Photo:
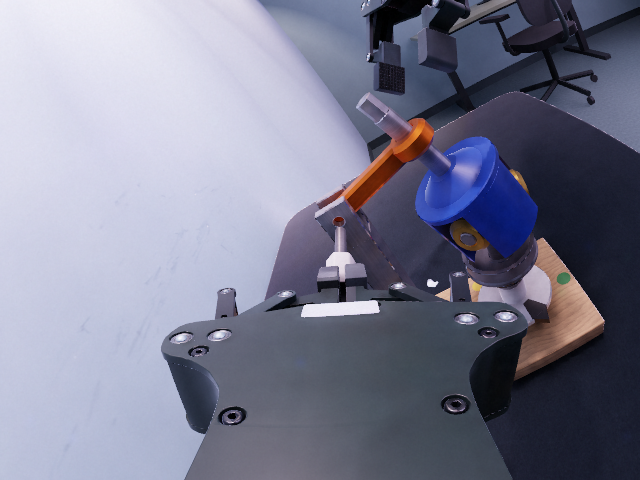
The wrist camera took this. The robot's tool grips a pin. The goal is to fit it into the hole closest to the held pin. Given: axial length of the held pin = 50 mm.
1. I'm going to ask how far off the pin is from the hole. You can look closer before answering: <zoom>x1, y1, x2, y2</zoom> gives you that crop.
<zoom>290, 190, 390, 290</zoom>
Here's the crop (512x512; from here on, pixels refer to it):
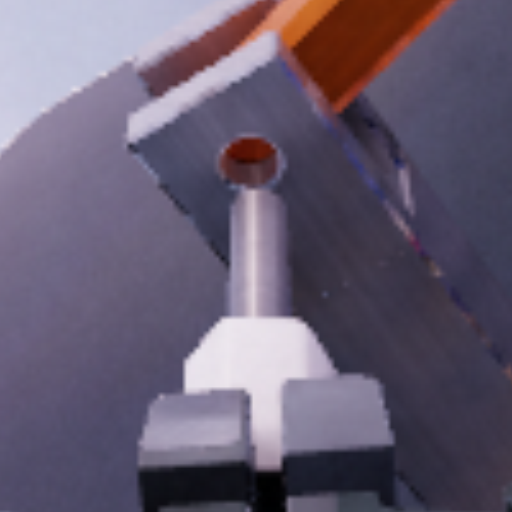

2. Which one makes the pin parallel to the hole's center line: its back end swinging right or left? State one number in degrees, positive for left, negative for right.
0

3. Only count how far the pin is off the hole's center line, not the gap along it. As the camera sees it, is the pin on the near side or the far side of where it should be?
the far side

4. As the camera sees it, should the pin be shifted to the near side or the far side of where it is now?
the near side
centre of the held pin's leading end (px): x=258, y=208
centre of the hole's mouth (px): x=250, y=163
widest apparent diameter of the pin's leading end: 56 px
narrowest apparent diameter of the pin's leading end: 47 px
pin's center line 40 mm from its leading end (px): x=260, y=451
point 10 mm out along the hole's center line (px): x=250, y=213
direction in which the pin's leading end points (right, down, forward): [0.05, -0.56, 0.83]
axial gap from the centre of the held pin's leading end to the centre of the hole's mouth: 5.1 mm
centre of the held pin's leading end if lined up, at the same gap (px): x=250, y=188
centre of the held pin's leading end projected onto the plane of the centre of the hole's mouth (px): x=258, y=183
